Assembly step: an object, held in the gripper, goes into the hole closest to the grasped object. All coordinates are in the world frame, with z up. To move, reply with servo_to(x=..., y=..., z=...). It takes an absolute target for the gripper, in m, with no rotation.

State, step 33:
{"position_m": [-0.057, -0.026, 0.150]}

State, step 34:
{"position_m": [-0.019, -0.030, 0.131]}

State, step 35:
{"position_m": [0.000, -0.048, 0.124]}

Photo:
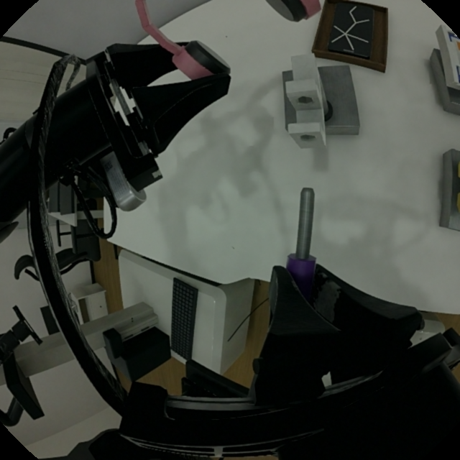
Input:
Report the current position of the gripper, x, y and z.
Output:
[0.000, -0.048, 0.124]
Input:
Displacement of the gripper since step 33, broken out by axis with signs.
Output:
[0.057, -0.022, -0.026]
